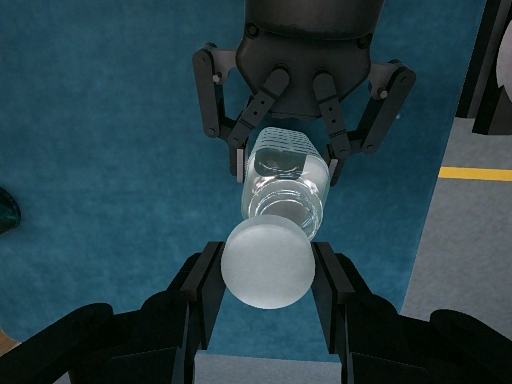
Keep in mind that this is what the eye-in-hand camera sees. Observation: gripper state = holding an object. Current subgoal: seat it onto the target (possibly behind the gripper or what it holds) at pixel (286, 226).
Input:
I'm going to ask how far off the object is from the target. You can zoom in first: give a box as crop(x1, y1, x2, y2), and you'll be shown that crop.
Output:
crop(200, 170, 350, 320)
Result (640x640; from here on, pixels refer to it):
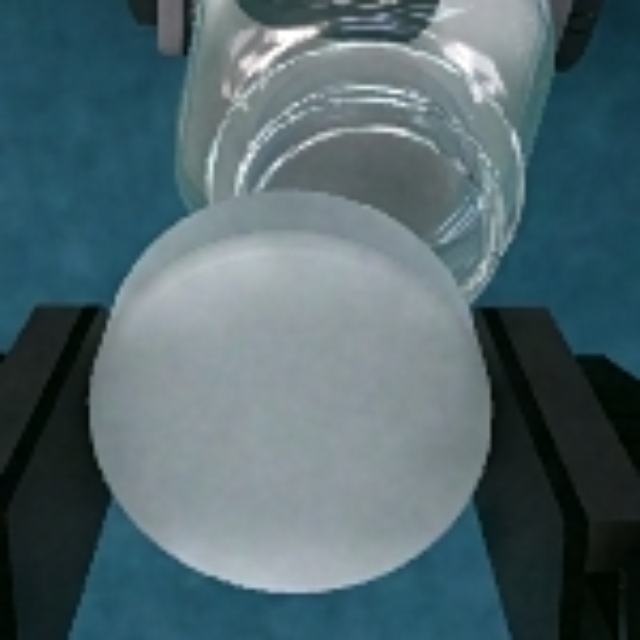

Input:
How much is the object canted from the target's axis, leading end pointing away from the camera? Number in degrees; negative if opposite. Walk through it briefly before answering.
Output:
If it were straight, the object would be seen about 37° from end-on
It's seen about 29° from end-on
Its back end leans 37 - 29 = 8° towards the camera, so its leading end points away from the camera
So: 8

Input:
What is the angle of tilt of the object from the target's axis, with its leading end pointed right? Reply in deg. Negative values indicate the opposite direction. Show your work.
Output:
Leading end at (289, 364)
10 mm back along its center line: (288, 416)
If it were straight, that would be at (287, 428)
The difference has a component of 1.5 px right
At about 10.42 px/mm, that's 1.5 / 10.42 = 0.1 mm
Its back end leans asin(0.1 / 10) = 1° that way, so its leading end points left
So: -1

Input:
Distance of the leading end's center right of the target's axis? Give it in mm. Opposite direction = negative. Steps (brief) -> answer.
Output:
Leading end at (289, 364), target at (367, 240)
Gap along the axis ≈ 26.0 mm
Pushed straight on, it lands at (295, 239)
Its miss has a component of 72.3 px left
Scale that way ≈ 7.86 px/mm
Offset = 72.3 / 7.86 = 9.2 mm
So: -9.2

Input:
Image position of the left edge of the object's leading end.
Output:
(106, 365)

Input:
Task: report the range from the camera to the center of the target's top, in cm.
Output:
13.5 cm

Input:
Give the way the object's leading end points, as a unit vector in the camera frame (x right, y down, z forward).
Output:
[0.06, -0.25, 0.97]

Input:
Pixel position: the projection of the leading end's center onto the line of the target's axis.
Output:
(378, 366)
